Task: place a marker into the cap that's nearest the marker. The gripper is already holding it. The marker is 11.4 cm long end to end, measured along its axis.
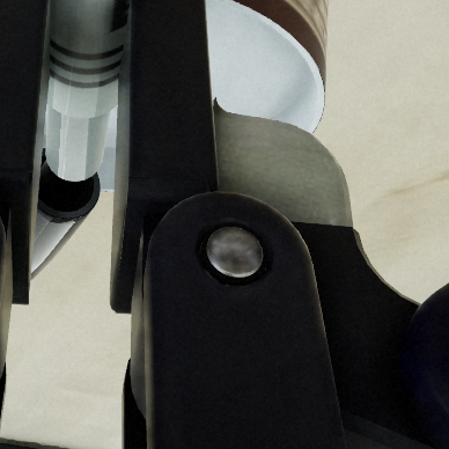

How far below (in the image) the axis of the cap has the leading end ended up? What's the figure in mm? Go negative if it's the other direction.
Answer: -2
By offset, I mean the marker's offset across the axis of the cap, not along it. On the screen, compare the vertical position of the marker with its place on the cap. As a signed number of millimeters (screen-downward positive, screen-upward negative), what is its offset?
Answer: -2 mm
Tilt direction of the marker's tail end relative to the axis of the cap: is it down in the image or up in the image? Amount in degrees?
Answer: Down, 4.3 degrees
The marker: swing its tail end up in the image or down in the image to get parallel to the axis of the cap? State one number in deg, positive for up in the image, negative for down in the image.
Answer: 4.3
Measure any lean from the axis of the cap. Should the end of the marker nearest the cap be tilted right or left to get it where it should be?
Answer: left
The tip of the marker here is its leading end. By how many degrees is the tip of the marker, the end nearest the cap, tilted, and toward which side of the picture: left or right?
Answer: 15.0° to the right
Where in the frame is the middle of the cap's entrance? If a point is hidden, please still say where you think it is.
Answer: (63, 180)
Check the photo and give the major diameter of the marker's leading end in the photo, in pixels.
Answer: 58 px
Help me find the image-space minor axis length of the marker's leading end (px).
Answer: 54 px
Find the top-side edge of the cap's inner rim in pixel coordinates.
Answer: (63, 151)
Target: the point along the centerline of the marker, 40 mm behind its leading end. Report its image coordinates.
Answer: (87, 22)
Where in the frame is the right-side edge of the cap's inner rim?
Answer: (94, 185)
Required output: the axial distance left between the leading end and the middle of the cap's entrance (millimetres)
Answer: 6 mm
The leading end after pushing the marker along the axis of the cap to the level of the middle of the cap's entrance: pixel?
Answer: (62, 171)
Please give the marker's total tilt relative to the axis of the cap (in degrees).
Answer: 15.6 degrees
